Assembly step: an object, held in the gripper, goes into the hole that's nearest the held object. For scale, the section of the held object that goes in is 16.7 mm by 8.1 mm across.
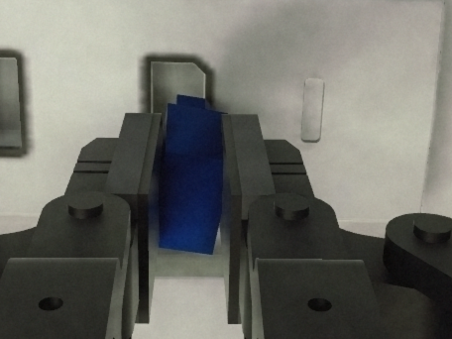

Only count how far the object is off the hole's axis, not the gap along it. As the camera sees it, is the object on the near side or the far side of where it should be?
the far side

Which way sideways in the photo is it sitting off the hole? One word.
right

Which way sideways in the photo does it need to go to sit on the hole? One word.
left

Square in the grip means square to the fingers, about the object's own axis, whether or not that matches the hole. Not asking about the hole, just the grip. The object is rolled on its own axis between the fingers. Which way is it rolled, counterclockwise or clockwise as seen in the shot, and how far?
Clockwise, 9°

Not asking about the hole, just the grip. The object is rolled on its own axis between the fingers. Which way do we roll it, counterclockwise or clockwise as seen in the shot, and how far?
Counterclockwise, 9°

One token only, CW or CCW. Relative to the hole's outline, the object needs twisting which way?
CCW

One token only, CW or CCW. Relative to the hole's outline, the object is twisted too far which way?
CW

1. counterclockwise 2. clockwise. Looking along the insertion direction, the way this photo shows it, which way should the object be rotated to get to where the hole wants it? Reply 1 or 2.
1

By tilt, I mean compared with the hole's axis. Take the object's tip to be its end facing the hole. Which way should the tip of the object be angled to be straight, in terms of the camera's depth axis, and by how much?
Away from the camera, 9°

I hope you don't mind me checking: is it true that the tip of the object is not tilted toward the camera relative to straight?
No

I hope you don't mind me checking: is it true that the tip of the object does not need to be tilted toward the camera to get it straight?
Yes
